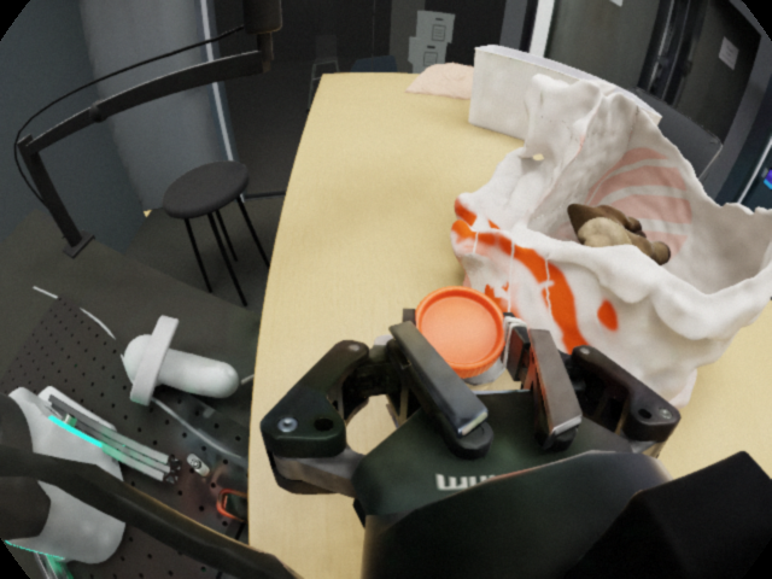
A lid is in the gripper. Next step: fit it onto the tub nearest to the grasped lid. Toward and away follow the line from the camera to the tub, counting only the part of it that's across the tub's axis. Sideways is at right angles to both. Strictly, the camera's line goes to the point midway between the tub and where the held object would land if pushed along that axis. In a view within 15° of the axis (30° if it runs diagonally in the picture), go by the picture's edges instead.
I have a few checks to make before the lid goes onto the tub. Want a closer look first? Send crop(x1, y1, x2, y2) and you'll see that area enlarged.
crop(290, 220, 520, 450)
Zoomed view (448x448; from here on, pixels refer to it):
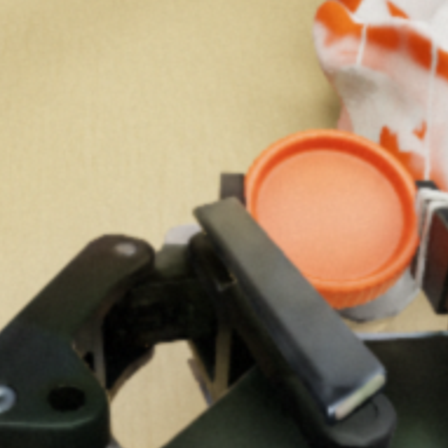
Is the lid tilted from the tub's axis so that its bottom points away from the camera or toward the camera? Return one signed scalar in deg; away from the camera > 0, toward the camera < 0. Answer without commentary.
5
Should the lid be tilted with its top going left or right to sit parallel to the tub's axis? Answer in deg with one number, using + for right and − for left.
0
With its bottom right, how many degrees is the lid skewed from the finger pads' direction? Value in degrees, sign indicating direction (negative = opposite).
0
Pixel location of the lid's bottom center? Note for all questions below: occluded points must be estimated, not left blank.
(327, 221)
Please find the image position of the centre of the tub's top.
(356, 254)
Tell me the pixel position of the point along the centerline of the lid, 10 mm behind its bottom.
(334, 204)
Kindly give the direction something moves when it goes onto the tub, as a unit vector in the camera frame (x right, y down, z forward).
[-0.04, 0.65, 0.76]
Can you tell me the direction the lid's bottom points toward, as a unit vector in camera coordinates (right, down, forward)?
[0.01, 0.59, 0.81]
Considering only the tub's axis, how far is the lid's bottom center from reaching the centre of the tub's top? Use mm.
17.4 mm
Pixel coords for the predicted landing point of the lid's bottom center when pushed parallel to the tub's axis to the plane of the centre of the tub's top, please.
(314, 252)
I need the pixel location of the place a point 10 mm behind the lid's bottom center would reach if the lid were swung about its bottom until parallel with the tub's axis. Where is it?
(335, 201)
